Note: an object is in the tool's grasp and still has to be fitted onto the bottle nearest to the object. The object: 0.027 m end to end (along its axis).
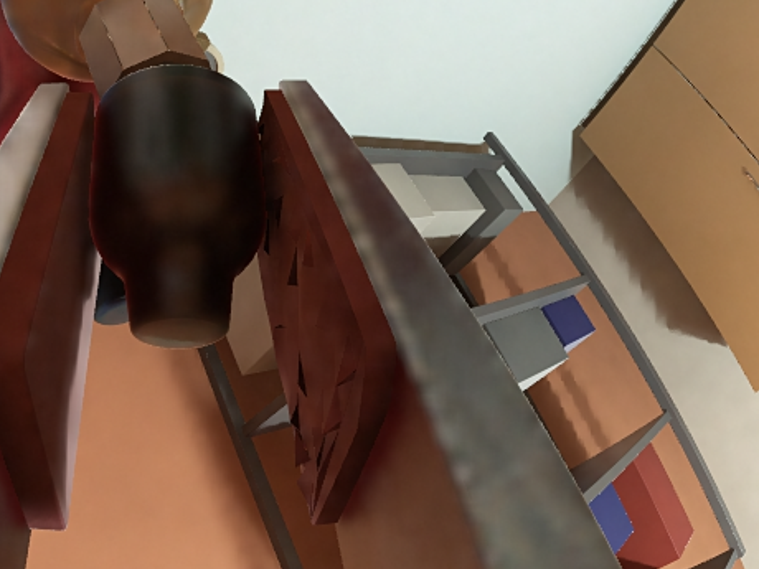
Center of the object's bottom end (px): [175, 119]
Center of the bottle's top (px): [161, 98]
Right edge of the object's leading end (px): [254, 104]
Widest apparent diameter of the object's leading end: 160 px
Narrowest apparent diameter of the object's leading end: 105 px
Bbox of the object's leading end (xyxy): [95, 61, 256, 167]
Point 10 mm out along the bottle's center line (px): [188, 156]
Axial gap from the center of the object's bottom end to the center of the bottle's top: 3.6 mm
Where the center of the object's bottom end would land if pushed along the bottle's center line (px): [166, 100]

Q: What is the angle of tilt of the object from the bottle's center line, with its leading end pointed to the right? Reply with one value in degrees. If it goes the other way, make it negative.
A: 17.6

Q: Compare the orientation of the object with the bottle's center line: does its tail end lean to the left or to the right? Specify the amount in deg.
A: Left, 17.6°

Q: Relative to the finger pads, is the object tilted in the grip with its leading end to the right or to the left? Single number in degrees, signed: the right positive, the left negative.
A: 0.5
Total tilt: 17.8°
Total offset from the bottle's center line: 0.9 mm
